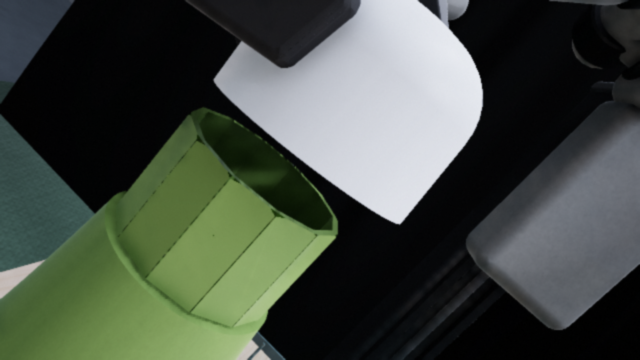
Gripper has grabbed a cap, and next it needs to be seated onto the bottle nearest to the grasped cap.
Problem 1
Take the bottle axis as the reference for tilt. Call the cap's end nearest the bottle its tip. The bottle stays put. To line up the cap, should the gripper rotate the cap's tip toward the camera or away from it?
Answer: Rotate the tip 5° away from the camera.

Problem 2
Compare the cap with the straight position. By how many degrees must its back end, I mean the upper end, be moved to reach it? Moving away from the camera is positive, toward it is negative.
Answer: -5°

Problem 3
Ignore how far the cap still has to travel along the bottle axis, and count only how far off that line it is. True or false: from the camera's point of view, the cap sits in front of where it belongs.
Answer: True

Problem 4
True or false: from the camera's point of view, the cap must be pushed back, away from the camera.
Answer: True

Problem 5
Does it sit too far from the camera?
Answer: No.

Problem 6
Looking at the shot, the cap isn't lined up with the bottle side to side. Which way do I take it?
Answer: Left

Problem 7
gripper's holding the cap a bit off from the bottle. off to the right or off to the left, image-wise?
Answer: to the right

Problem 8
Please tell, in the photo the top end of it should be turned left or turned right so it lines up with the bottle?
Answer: right
